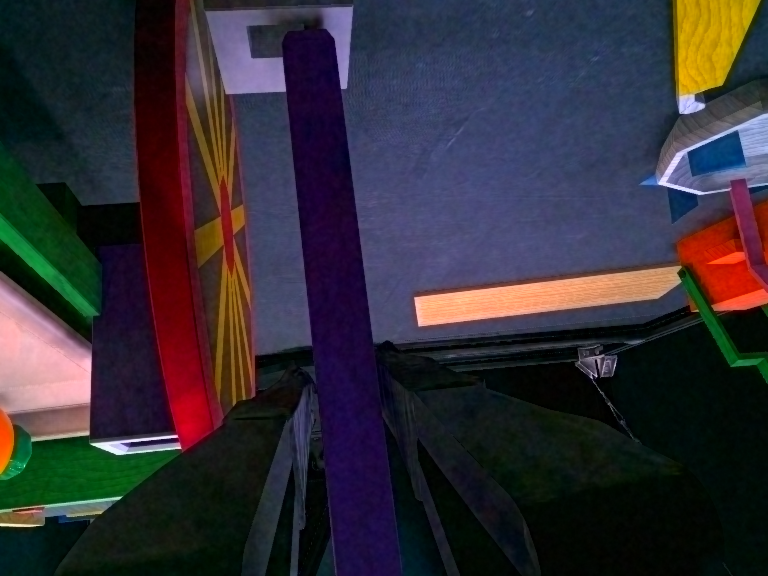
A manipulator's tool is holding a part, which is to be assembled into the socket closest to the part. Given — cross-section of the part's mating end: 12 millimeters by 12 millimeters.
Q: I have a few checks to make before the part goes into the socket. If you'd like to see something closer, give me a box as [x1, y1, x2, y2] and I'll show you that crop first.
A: [190, 0, 460, 270]
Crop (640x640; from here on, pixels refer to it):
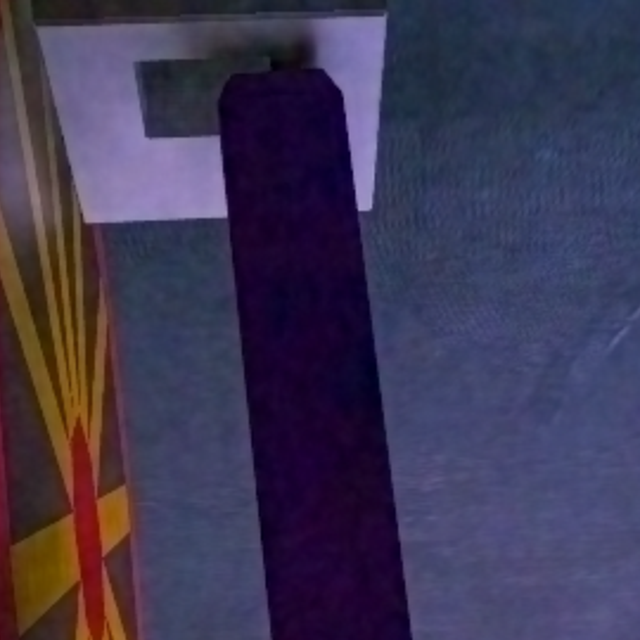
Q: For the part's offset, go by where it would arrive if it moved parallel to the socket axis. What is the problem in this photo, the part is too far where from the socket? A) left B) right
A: B
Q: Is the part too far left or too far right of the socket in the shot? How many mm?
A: Right, 7.1 mm
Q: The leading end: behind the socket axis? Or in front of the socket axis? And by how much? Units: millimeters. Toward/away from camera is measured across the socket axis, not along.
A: in front, 3.9 mm
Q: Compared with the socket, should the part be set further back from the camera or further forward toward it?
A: Further back
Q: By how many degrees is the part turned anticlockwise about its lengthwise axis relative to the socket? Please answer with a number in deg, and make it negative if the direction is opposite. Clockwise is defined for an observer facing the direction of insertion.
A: 1
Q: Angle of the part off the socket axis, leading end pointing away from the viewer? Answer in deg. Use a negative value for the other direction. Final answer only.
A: 2
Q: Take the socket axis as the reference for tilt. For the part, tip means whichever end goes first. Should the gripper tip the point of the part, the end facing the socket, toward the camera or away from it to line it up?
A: Toward the camera
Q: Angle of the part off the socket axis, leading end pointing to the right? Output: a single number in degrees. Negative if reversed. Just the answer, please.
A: -1
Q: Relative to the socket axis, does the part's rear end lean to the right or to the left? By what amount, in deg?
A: right, 1°
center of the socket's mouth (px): (205, 99)
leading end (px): (277, 98)
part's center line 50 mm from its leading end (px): (332, 574)
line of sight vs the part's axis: 54°
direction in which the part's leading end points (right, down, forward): [-0.13, -0.96, 0.27]
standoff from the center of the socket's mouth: 2.9 mm
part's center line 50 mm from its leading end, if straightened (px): (320, 580)
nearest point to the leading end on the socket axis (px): (207, 124)
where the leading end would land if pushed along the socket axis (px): (275, 72)
